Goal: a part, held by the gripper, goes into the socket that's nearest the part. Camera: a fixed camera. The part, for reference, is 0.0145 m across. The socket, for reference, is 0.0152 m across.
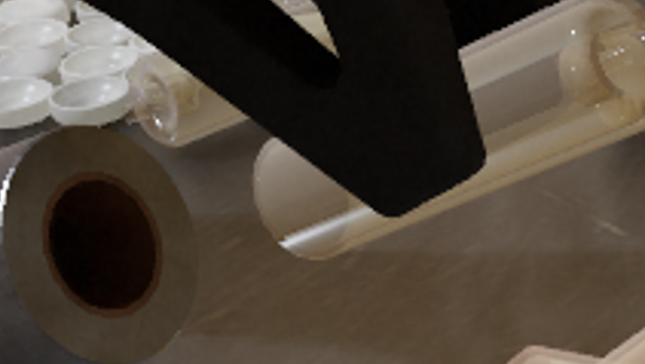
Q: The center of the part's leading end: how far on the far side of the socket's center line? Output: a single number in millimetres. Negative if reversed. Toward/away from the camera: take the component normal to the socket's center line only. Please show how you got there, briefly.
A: Leading end at (303, 196), socket at (103, 244)
Gap along the axis ≈ 25.8 mm
Pushed straight in, it lands at (155, 244)
Its miss has a component of 49.3 px away from the camera
Scale that way ≈ 6.71 px/mm
Offset = 49.3 / 6.71 = 7.3 mm
Final answer: 7.3
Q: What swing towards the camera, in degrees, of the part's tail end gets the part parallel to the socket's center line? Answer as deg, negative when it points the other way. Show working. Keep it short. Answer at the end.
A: Leading end at (303, 196)
30 mm back along its center line: (490, 114)
If it were straight, that would be at (501, 133)
The difference has a component of 3.6 px towards the camera
At about 6.53 px/mm, that's 3.6 / 6.53 = 0.6 mm
Its tail end leans asin(0.6 / 30) = 1° that way, so its leading end points away from the camera
Final answer: -1
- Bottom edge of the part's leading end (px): (327, 259)
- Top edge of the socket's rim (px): (81, 180)
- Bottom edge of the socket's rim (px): (125, 308)
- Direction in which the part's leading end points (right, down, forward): [-0.69, 0.21, 0.69]
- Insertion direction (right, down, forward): [-0.72, 0.15, 0.67]
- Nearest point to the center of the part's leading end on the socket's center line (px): (250, 196)
